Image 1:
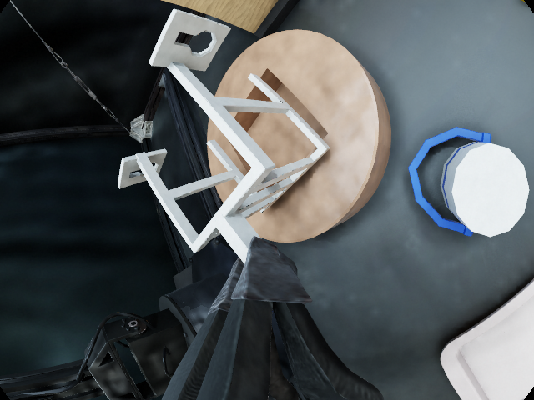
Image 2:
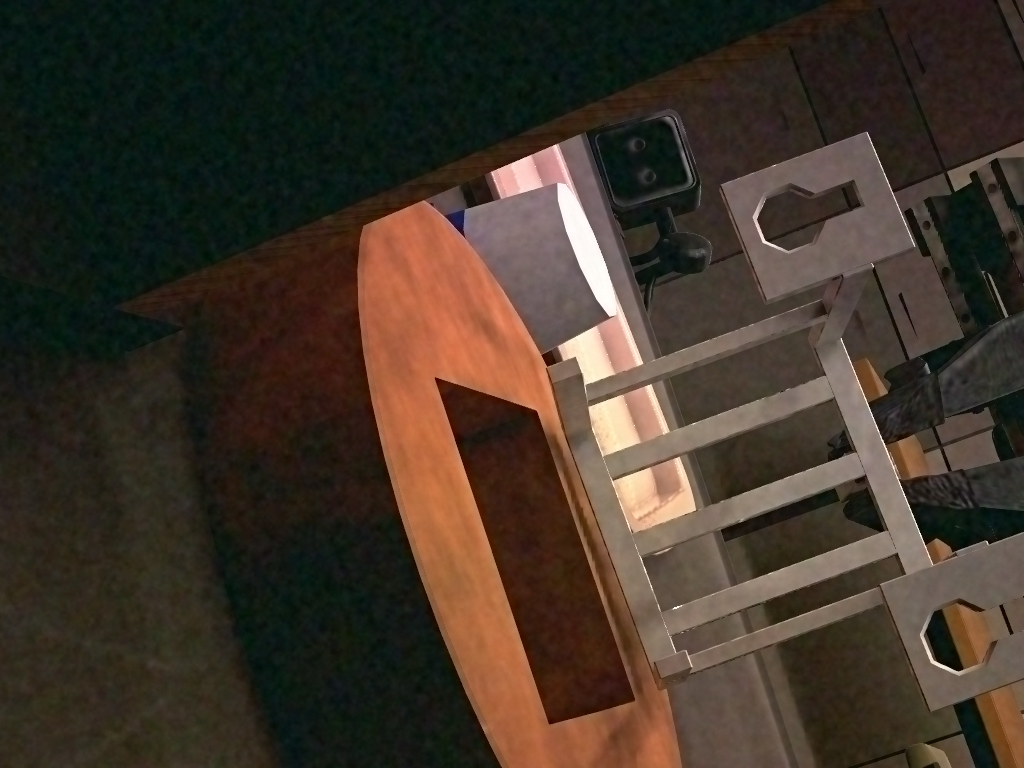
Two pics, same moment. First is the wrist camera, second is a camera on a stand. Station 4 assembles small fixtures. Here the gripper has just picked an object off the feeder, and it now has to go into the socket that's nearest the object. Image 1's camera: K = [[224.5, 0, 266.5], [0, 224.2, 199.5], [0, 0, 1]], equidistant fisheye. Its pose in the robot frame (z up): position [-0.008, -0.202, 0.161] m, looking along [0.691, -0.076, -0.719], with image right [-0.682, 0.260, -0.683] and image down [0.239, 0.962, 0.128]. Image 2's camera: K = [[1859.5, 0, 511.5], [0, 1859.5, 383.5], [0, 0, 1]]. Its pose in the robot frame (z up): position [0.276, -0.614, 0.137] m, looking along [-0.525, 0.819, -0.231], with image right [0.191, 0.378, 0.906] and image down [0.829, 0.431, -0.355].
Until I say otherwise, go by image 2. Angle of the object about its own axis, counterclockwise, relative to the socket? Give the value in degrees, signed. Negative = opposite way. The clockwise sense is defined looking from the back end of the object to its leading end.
-1

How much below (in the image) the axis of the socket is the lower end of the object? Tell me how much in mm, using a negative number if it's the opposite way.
2.6

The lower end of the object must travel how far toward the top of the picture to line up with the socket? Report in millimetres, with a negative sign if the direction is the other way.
2.6

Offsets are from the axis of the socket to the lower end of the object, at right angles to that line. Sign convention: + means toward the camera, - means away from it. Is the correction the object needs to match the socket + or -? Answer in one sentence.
The correction is +.

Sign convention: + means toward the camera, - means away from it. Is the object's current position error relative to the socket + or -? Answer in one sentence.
The error is -.

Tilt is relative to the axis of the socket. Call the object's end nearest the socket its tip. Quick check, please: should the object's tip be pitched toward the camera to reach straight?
No

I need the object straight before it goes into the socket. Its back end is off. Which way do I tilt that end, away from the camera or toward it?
Toward the camera.
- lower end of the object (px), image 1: (261, 143)
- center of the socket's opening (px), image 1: (265, 132)
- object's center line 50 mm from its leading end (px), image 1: (208, 153)
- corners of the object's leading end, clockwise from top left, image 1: (256, 74), (330, 147), (266, 210), (212, 142)
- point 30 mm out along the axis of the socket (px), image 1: (234, 128)
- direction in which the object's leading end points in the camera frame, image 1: [0.54, -0.30, 0.79]
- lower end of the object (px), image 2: (605, 540)
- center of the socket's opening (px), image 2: (542, 550)
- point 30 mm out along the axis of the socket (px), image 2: (669, 503)
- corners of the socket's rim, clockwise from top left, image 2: (434, 376), (536, 410), (636, 701), (549, 725)
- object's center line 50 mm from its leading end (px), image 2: (817, 463)
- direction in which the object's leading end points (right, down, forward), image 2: [-0.94, 0.34, 0.00]
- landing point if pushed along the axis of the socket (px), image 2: (558, 557)
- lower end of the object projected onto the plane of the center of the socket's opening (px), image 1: (272, 144)

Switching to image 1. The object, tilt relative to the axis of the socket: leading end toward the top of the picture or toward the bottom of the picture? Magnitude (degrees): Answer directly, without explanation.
up, 7 degrees

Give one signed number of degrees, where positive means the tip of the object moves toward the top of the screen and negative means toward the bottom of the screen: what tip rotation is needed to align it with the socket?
-7
